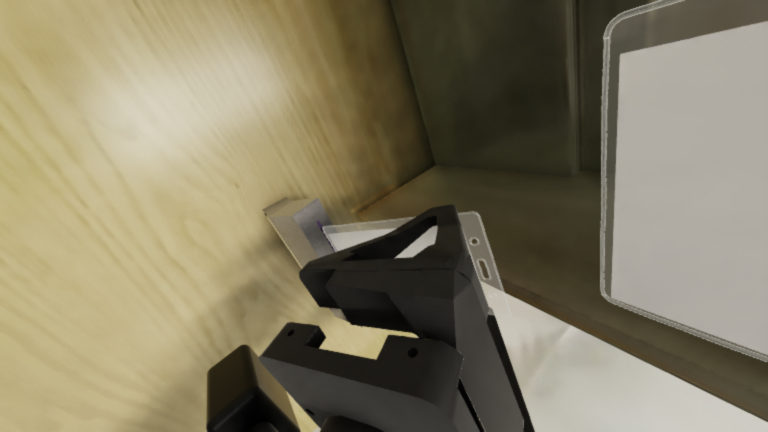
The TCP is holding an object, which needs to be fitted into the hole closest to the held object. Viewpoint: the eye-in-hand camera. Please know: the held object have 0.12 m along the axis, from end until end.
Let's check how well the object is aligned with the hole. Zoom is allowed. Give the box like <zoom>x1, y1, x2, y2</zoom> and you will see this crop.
<zoom>260, 130, 540, 410</zoom>
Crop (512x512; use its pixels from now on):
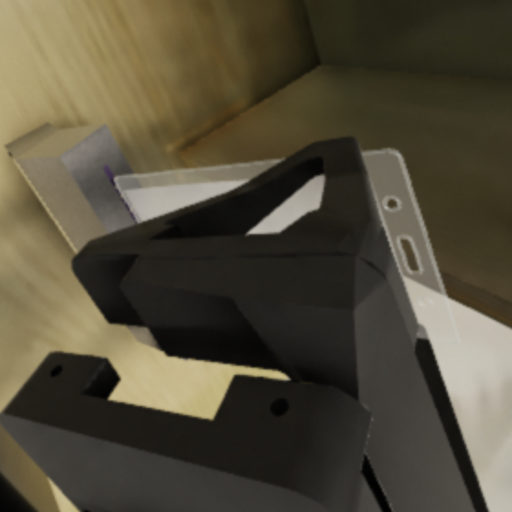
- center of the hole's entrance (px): (153, 247)
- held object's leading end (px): (152, 247)
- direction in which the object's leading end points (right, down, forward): [-0.78, 0.09, 0.62]
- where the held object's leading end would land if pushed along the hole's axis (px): (147, 246)
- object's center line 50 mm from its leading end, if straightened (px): (235, 261)
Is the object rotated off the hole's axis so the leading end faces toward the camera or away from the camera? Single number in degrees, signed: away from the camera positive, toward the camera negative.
-4.0
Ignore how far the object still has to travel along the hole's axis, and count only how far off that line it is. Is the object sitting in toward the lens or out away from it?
in
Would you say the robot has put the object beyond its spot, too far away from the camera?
No
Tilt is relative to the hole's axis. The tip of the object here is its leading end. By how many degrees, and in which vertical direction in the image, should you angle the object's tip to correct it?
5.3° up
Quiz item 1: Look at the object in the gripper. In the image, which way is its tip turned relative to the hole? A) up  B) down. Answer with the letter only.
B
